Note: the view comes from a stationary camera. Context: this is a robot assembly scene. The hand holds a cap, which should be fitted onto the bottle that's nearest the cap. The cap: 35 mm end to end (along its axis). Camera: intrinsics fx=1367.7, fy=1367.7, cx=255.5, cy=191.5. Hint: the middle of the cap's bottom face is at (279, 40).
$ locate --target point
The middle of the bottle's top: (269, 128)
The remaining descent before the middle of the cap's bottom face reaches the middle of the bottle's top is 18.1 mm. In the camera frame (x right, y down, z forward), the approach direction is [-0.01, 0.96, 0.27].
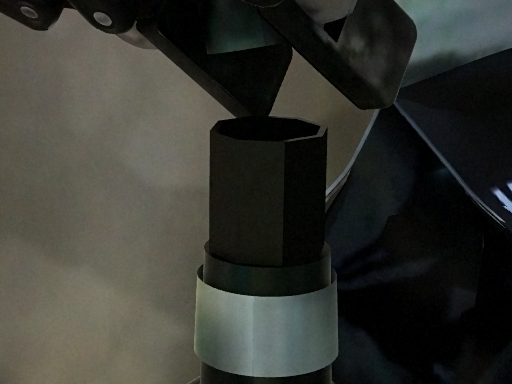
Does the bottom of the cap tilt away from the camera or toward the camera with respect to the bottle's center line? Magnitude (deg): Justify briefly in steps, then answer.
If it were straight, the cap would be seen about 81° from end-on
It's seen about 88° from end-on
Its back end leans 88 - 81 = 7° away from the camera, so its bottom points toward the camera
Final answer: Toward, 7 deg

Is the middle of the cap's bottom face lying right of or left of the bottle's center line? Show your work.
Bottom at (279, 40), bottle at (269, 128)
Gap along the axis ≈ 18.1 mm
Pushed straight on, it lands at (277, 125)
Its miss has a component of 8.1 px right
Scale that way ≈ 4.73 px/mm
Offset = 8.1 / 4.73 = 1.7 mm
Final answer: Right

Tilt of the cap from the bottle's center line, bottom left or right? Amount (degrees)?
Right, 11 deg

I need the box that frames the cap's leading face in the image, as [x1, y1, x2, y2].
[207, 27, 351, 54]

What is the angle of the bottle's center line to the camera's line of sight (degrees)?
77 deg

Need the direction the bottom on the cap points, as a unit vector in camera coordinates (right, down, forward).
[0.18, 0.97, 0.14]

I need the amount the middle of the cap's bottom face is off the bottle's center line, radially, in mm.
3.4 mm
